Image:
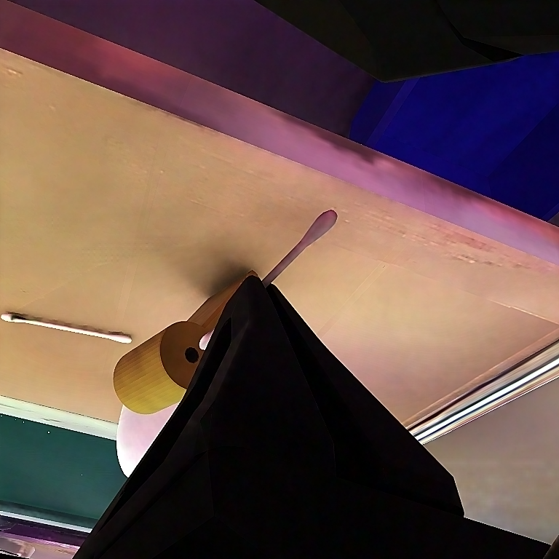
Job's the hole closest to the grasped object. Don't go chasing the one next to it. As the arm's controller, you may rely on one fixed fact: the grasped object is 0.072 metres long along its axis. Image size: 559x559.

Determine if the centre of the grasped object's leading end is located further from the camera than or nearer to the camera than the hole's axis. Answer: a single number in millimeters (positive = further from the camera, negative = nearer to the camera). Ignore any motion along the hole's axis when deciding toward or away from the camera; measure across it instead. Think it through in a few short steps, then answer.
Leading end at (201, 347), hole at (191, 355)
Gap along the axis ≈ 17.6 mm
Pushed straight in, it lands at (173, 362)
Its miss has a component of 19.6 px nearer to the camera
Scale that way ≈ 2.27 px/mm
Offset = 19.6 / 2.27 = 8.6 mm
Answer: -8.6

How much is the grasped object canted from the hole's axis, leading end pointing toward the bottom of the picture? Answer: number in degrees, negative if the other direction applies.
+10
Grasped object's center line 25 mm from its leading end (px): (238, 309)
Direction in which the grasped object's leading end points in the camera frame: [-0.54, 0.53, 0.65]
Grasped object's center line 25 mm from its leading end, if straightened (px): (249, 321)
